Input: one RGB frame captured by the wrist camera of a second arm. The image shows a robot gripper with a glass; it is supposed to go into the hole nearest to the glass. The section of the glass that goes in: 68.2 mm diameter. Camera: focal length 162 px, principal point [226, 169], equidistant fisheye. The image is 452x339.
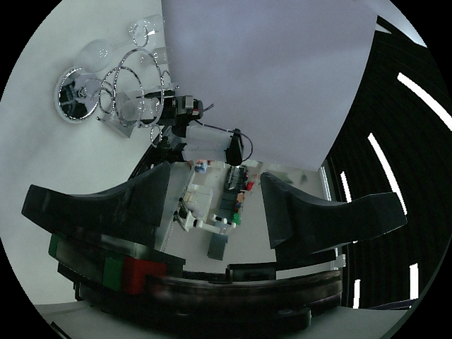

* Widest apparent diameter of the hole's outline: 22 px
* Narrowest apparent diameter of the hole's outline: 14 px

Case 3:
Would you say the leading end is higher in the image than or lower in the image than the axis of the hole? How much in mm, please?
Can't tell exactly from this view: probably between 20.0 mm higher and 6.0 mm higher. I'd look again from closer, or from another side.
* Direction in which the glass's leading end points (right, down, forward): [-0.98, -0.09, 0.19]
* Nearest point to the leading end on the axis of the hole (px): [127, 116]
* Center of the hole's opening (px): [126, 116]
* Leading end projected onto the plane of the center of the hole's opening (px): [128, 110]

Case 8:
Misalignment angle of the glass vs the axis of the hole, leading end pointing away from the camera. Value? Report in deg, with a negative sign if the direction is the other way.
+3
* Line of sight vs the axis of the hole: 46 degrees
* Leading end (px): [129, 110]
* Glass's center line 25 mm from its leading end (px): [134, 109]

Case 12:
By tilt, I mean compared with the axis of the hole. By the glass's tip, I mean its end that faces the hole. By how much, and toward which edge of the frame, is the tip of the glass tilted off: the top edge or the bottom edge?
4° toward the bottom edge

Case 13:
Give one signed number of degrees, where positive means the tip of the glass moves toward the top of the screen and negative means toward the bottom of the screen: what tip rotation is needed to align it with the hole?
4

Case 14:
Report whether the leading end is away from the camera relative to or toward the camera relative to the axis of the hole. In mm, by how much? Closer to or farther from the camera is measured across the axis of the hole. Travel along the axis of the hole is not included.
Can't tell exactly from this view: probably between 8.0 mm toward and 13.0 mm away. A closer look or another angle would help.
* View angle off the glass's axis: 45 degrees
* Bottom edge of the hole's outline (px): [126, 127]
